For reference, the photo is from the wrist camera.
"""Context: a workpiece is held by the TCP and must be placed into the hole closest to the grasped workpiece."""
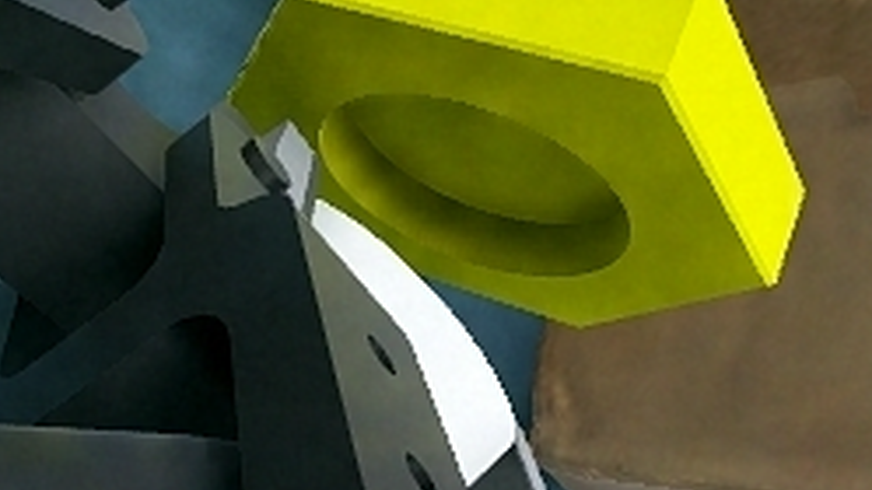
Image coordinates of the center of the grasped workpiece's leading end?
x=388, y=325
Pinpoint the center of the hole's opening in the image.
x=466, y=195
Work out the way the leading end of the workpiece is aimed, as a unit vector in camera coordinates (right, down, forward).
[0.73, -0.65, 0.20]
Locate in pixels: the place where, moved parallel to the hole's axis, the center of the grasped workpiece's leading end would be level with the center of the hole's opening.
x=449, y=186
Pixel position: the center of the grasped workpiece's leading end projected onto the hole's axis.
x=406, y=334
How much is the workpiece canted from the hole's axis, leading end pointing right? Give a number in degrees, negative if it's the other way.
23.2
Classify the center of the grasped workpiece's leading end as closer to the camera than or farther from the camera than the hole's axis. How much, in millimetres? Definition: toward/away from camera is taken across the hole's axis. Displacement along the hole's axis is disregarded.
Closer, 0.8 mm
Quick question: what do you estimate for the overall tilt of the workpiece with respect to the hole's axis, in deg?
23.2°
